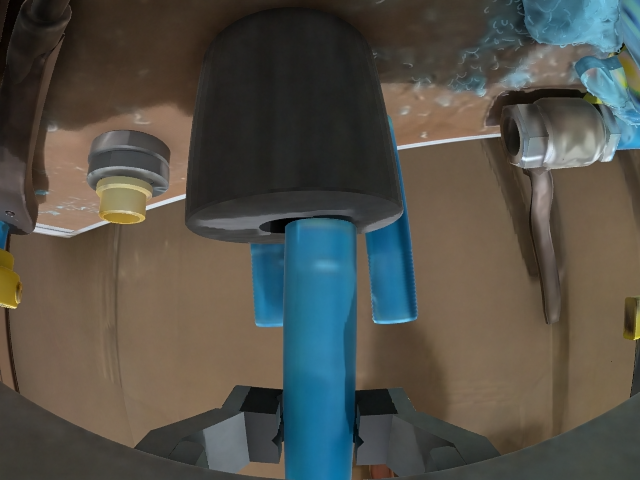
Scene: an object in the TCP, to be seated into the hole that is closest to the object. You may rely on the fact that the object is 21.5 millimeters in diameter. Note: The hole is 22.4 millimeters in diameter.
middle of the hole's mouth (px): (294, 226)
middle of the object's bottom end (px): (321, 226)
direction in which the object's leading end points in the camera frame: [0.01, -0.98, 0.19]
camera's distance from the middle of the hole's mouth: 9.2 cm
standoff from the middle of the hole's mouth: 1.4 mm
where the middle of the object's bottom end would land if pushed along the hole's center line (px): (320, 222)
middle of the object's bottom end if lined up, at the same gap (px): (295, 230)
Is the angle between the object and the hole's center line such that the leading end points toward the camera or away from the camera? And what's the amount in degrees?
away, 1°
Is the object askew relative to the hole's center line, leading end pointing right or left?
right
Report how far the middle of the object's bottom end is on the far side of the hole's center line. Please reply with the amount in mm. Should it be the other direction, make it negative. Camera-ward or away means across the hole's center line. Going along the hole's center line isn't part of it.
-2.9
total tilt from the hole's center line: 5°
